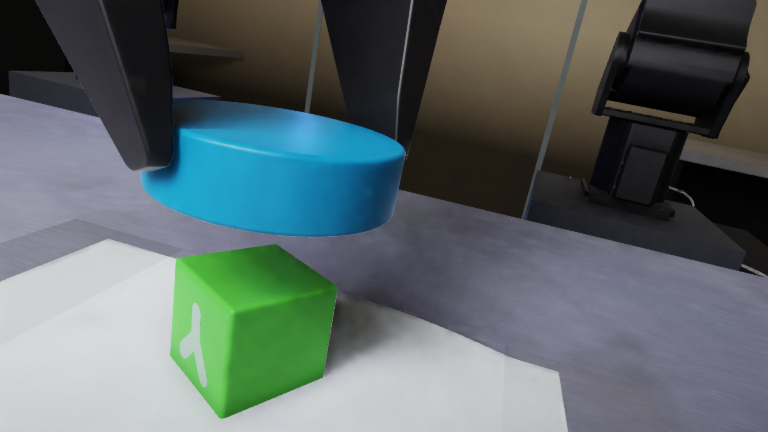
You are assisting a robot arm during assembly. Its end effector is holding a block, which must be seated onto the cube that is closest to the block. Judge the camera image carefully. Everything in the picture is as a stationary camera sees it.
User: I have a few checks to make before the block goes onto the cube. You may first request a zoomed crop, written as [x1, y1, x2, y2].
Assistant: [20, 30, 400, 410]
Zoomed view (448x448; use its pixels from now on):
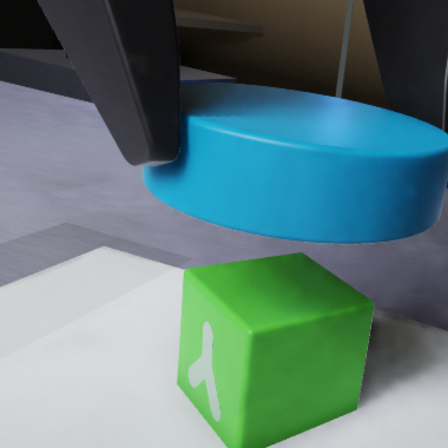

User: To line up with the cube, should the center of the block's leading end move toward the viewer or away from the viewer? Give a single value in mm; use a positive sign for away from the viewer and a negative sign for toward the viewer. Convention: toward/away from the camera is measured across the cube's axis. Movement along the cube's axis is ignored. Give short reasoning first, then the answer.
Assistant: Leading end at (299, 191), cube at (280, 284)
Gap along the axis ≈ 19.7 mm
Pushed straight on, it lands at (287, 289)
Its miss has a component of 4.0 px toward the viewer
Scale that way ≈ 2.28 px/mm
Offset = 4.0 / 2.28 = 1.8 mm
=> 1.8

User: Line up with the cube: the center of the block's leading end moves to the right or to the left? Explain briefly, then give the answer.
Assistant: Leading end at (299, 191), cube at (280, 284)
Gap along the axis ≈ 19.7 mm
Pushed straight on, it lands at (287, 289)
Its miss has a component of 8.2 px to the right
Scale that way ≈ 5.36 px/mm
Offset = 8.2 / 5.36 = 1.5 mm
=> Left

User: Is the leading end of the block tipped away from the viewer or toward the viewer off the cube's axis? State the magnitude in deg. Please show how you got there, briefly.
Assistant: If it were straight, the block would be seen about 73° from end-on
It's seen about 73° from end-on
Its top leans 73 - 73 = 0°
=> 0 degrees

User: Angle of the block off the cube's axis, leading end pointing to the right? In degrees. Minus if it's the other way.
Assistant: -1
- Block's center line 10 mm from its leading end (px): (306, 136)
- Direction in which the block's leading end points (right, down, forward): [-0.19, 0.94, 0.30]
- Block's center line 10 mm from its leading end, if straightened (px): (306, 136)
